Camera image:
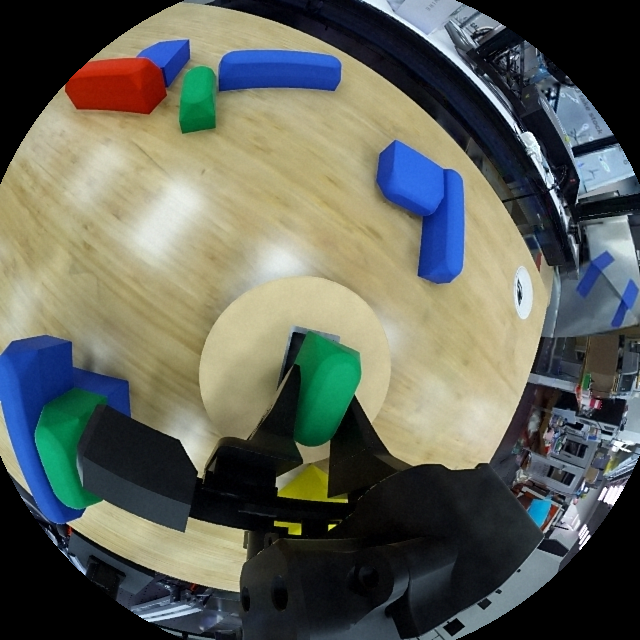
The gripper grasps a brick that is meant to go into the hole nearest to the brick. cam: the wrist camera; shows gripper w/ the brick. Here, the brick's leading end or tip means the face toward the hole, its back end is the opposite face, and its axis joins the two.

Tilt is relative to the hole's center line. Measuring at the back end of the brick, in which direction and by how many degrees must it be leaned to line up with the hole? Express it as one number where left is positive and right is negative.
-2°
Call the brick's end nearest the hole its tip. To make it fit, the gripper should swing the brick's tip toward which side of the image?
Left
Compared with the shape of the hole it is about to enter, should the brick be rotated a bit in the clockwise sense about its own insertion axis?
No
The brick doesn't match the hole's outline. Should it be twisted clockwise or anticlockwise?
anticlockwise
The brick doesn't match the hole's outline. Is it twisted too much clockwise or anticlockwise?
clockwise
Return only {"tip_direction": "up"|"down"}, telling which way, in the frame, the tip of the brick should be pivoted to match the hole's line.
{"tip_direction": "down"}
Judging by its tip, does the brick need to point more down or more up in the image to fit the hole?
down
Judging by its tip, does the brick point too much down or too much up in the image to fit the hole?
up
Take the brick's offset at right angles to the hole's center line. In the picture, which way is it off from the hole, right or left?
right
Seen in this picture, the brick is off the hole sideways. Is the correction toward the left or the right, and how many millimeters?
Toward the left, 1.5 mm
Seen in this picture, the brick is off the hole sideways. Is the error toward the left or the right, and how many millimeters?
Toward the right, 1.5 mm
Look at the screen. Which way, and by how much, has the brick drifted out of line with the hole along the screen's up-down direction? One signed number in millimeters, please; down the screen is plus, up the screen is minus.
-1.9 mm
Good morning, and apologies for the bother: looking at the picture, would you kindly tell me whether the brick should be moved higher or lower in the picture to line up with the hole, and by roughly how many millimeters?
Lower, by 1.9 mm
